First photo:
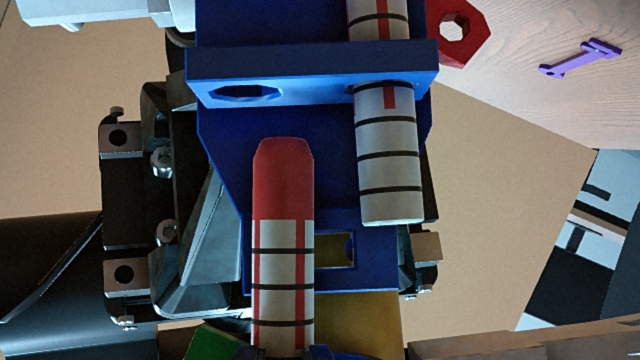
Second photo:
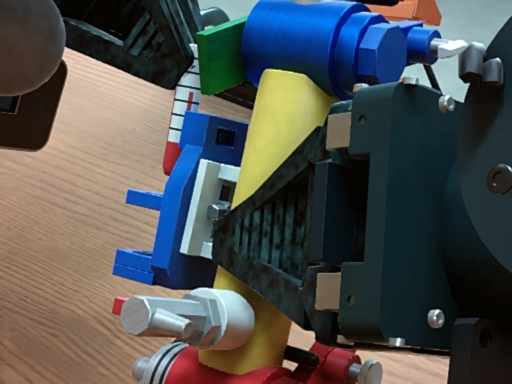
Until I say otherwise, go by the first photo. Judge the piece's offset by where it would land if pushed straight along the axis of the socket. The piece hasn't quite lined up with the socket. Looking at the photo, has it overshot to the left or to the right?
It has overshot to the right.
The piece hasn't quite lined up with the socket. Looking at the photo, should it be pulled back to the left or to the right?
It should be pulled back to the left.
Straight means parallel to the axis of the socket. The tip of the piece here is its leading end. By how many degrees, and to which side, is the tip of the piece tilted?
3° to the right
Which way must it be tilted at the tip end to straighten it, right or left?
left
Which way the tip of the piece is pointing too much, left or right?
It points too much to the right.
